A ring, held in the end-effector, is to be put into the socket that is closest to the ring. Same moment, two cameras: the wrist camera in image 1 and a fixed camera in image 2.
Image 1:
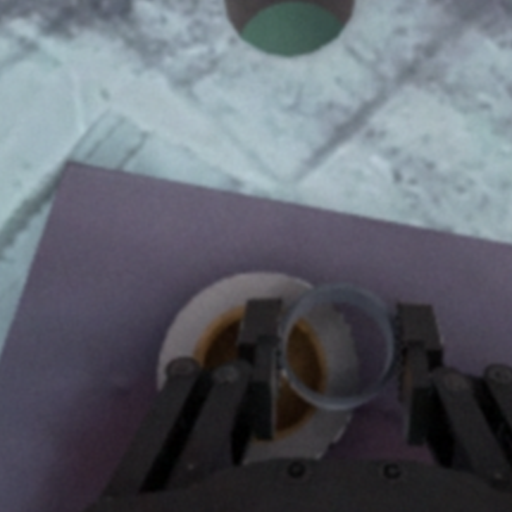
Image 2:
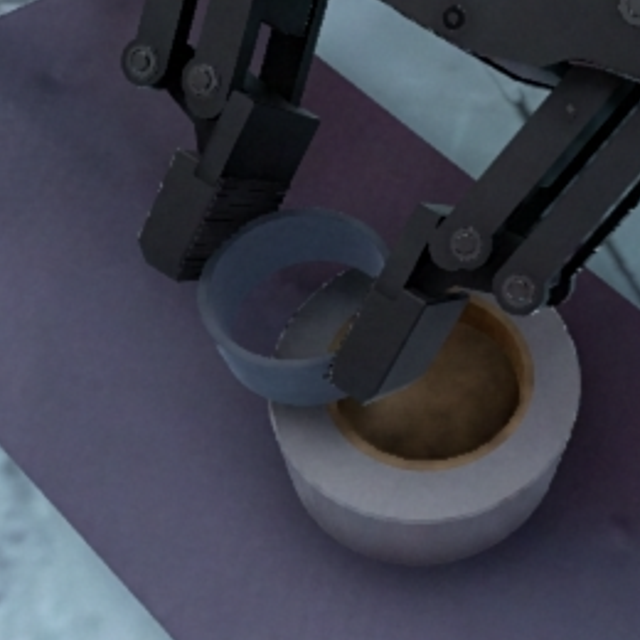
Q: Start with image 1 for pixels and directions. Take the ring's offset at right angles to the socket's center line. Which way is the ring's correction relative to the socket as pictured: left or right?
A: Left
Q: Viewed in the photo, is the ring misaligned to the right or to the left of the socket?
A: Right
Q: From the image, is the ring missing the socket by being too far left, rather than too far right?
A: No
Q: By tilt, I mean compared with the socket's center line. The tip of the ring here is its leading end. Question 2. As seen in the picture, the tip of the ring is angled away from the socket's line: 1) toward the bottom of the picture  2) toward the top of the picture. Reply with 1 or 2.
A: 1
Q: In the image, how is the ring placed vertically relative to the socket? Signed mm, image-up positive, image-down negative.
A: +4.9 mm
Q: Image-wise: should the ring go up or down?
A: Down
